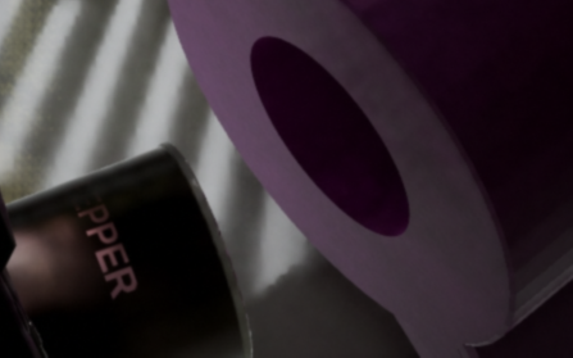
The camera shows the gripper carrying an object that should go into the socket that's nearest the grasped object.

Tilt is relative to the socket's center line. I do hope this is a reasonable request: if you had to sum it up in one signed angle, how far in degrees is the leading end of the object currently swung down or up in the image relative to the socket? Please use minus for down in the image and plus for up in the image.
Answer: -17°
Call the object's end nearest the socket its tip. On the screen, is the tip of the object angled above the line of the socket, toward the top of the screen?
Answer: No
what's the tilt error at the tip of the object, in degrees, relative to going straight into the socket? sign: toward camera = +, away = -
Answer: +7°
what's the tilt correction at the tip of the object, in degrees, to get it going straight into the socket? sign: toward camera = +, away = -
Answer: -7°
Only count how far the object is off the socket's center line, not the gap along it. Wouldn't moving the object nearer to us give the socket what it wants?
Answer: Yes
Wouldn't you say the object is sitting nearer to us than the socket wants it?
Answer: No
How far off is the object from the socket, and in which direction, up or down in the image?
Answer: 3.3 mm down
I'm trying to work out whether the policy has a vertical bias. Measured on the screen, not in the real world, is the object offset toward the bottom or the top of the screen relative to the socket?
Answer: Bottom
